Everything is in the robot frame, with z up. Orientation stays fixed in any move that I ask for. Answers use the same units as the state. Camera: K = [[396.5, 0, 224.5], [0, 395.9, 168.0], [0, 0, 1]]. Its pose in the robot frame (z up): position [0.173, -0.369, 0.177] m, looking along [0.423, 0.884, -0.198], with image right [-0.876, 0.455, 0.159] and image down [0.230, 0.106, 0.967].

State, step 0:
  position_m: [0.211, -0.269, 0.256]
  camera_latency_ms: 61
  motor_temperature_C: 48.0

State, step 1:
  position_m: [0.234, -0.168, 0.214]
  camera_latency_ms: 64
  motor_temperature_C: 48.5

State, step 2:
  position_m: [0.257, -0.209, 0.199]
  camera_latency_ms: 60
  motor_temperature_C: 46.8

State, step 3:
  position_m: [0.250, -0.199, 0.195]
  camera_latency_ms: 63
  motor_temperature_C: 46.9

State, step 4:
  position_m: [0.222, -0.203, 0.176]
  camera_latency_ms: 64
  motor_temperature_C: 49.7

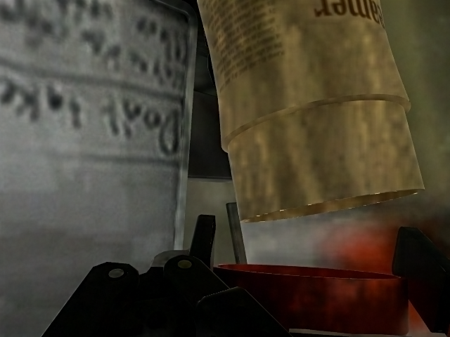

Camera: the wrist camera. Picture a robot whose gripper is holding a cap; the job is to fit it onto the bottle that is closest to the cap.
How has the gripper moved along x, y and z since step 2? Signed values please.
[-0.035, 0.006, -0.023]
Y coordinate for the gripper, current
-0.203
